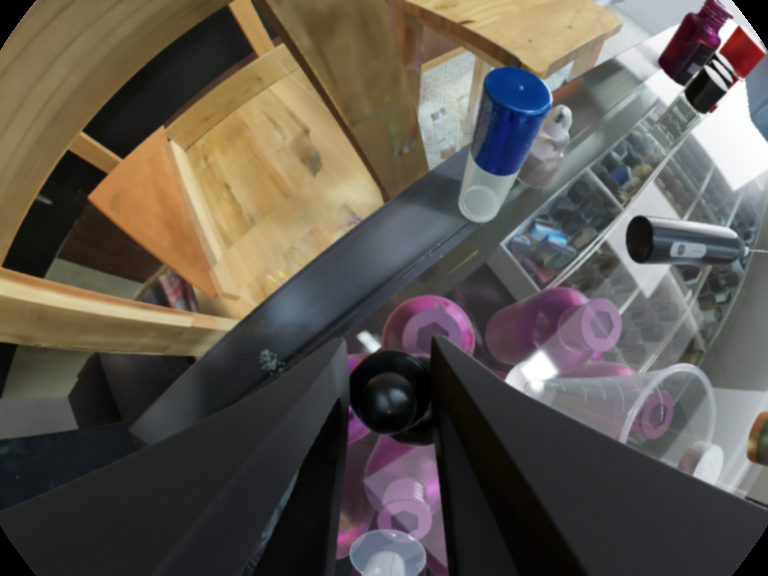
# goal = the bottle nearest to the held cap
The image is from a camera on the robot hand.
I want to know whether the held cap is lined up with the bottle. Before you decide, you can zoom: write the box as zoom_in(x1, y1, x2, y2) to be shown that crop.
zoom_in(310, 280, 490, 460)
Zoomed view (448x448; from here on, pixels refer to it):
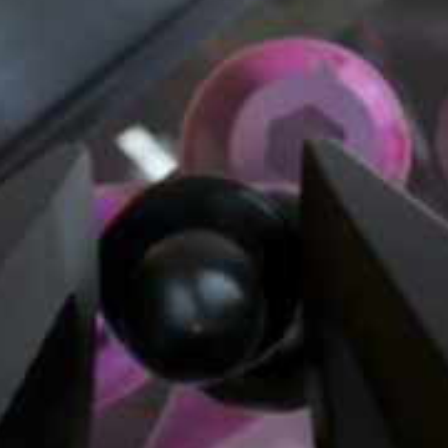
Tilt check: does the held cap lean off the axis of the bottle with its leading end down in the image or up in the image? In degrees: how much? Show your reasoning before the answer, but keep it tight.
Leading end at (202, 263)
30 mm back along its center line: (191, 316)
If it were straight, that would be at (166, 313)
The difference has a component of 1.9 px down in the image
At about 12.24 px/mm, that's 1.9 / 12.24 = 0.2 mm
Its tail end leans asin(0.2 / 30) = 0° that way
Final answer: 0°
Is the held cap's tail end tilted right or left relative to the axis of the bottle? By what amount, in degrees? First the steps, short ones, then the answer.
Leading end at (202, 263)
30 mm back along its center line: (191, 316)
If it were straight, that would be at (166, 313)
The difference has a component of 25.0 px right
At about 12.7 px/mm, that's 25.0 / 12.7 = 2.0 mm
Its tail end leans asin(2.0 / 30) = 4° that way, so its leading end points left
Final answer: Right, 4°
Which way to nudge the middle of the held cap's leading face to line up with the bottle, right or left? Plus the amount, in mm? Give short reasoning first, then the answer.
Leading end at (202, 263), bottle at (267, 342)
Gap along the axis ≈ 3.3 mm
Pushed straight on, it lands at (204, 260)
Its miss has a component of 63.2 px left
Scale that way ≈ 8.3 px/mm
Offset = 63.2 / 8.3 = 7.6 mm
Final answer: Right, 7.6 mm
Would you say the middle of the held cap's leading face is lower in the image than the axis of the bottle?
No
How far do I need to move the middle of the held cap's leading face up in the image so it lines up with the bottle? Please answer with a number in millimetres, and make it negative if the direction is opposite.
-10.2
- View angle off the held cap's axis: 8°
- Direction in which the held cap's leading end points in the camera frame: [0.05, 0.17, 0.98]
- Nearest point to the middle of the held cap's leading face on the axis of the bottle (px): (267, 348)
